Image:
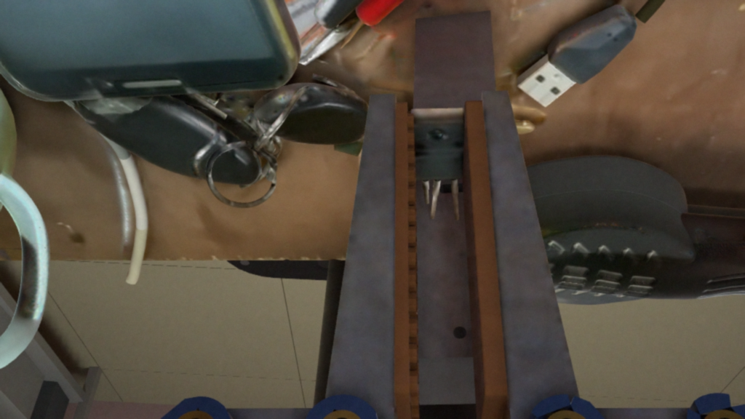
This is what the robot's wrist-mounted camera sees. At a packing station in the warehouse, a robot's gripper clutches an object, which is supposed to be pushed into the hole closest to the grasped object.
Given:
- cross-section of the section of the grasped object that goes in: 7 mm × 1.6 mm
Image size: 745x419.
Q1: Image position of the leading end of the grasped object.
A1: (444,218)
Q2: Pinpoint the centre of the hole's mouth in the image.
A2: (457,187)
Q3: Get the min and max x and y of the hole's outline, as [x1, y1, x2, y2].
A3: [438, 182, 475, 193]
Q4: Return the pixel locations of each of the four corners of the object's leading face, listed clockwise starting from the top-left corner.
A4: (430,217), (458,216), (458,220), (430,221)
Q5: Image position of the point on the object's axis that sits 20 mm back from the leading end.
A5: (437,158)
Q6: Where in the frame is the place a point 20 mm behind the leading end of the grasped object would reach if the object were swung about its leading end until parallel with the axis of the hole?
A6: (434,156)
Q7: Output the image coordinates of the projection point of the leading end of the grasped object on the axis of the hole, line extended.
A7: (456,182)
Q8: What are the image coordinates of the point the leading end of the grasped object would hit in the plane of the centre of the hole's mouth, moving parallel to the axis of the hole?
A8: (445,223)
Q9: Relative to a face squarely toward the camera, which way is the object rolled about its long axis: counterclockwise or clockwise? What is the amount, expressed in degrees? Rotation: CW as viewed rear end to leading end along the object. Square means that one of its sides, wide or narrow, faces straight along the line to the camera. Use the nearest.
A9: 6° clockwise
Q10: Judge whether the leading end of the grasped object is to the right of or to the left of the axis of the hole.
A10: Left
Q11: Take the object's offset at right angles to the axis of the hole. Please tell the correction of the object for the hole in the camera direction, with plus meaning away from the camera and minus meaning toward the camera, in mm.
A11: +9.2 mm
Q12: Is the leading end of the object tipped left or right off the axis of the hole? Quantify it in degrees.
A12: 1° left
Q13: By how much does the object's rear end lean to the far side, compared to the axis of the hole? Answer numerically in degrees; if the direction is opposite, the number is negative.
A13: -2
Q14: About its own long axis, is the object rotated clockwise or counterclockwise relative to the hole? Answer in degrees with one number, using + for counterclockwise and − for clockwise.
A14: -1
